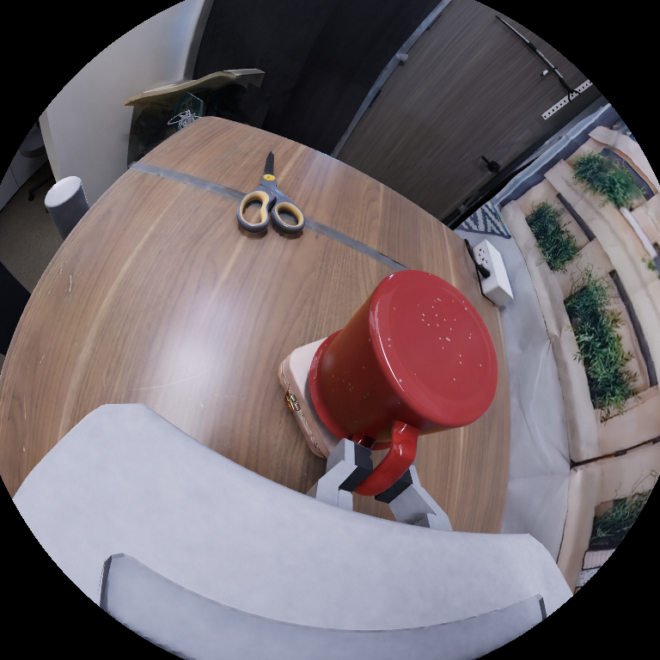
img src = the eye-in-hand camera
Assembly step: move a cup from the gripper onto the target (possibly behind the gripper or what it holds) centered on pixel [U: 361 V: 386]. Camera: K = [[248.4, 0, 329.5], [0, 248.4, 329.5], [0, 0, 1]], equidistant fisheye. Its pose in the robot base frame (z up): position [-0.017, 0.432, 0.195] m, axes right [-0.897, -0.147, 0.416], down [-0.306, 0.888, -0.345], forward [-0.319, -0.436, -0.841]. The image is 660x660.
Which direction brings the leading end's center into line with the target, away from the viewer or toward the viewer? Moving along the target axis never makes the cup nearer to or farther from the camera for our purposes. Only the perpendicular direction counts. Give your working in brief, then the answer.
Leading end at (371, 385), target at (361, 386)
Gap along the axis ≈ 26.8 mm
Pushed straight on, it lands at (353, 390)
Its miss has a component of 9.3 px toward the viewer
Scale that way ≈ 1.04 px/mm
Offset = 9.3 / 1.04 = 8.9 mm
=> away
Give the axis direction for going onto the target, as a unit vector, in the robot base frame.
[0.00, 0.00, -1.00]
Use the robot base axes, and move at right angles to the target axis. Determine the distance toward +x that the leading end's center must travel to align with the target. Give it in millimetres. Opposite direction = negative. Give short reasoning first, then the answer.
Move toward the bottom of the picture ≈ -1.0 mm, along [-0.43, 0.90, 0.00]
Move away from the viewer ≈ 8.9 mm, along [-0.90, -0.43, 0.00]
x: -1.0 × -0.43 + 8.9 × -0.9 = -7.6 mm
=> -7.6
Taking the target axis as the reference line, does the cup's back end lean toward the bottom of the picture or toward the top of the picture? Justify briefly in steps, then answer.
Leading end at (371, 385)
50 mm back along its center line: (412, 360)
If it were straight, that would be at (420, 369)
The difference has a component of 11.2 px toward the top of the picture
At about 1.78 px/mm, that's 11.2 / 1.78 = 6.3 mm
Its back end leans asin(6.3 / 50) = 7° that way, so its leading end points toward the bottom of the picture
=> up
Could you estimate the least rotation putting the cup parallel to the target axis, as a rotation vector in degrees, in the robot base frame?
[-5, -7, 0]
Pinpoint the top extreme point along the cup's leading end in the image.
(350, 327)
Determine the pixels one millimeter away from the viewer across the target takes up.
1.0
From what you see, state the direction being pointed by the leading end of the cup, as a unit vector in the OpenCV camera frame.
[-0.32, 0.45, 0.84]
